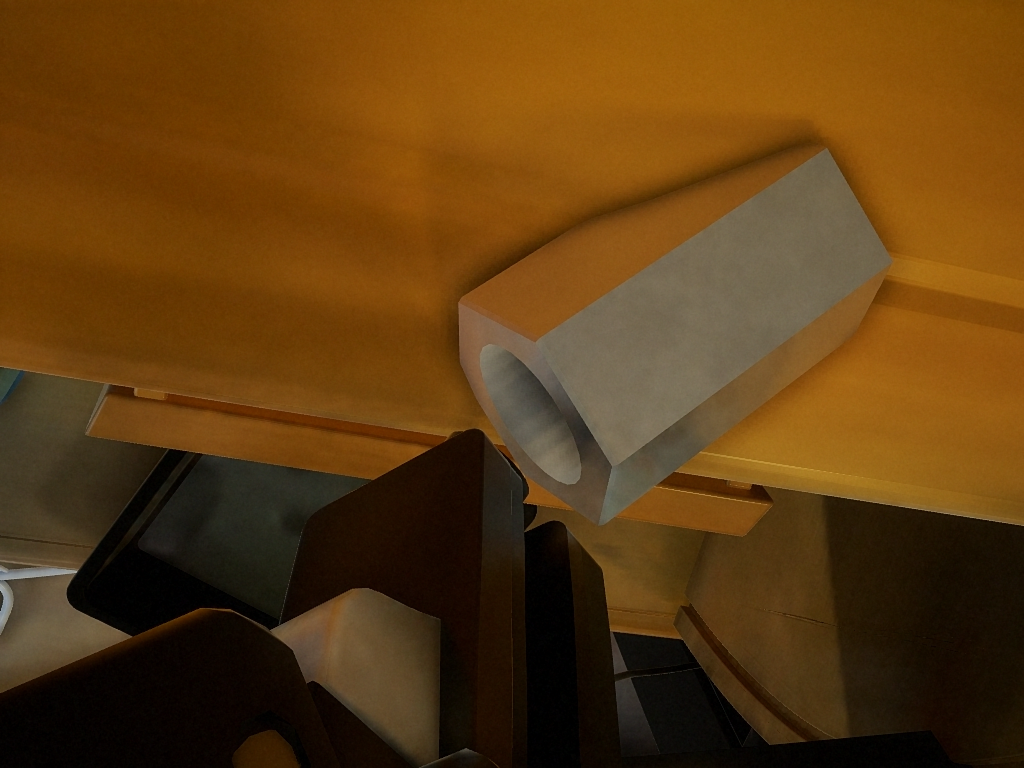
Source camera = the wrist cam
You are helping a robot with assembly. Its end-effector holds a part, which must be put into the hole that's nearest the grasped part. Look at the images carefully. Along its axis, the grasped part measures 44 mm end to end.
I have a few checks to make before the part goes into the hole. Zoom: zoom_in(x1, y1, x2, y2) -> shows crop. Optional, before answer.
zoom_in(400, 300, 680, 580)
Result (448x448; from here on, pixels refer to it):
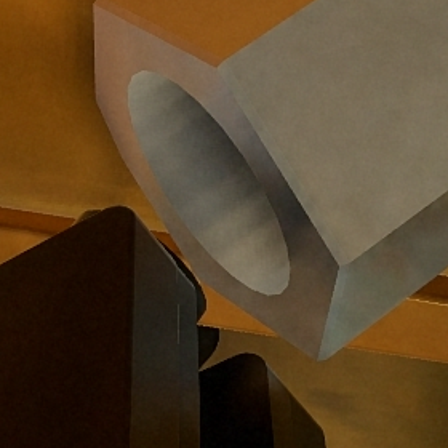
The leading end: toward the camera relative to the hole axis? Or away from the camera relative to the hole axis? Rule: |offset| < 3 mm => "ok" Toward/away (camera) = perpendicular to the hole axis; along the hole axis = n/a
Away
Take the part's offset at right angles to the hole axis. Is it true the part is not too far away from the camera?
No
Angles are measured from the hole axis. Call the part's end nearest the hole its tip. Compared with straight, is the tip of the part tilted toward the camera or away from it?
The tip is tilted 7° away from the camera.
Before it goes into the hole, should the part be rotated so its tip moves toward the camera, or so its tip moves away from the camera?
It should be rotated so its tip moves toward the camera.
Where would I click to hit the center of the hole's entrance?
[206, 184]
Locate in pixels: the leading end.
[144, 261]
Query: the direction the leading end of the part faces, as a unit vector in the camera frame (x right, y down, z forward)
[0.55, -0.71, 0.44]
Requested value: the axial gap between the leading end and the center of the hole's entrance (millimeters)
3.8
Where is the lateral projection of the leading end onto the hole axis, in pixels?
[158, 217]
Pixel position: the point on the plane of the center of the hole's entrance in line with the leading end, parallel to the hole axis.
[189, 230]
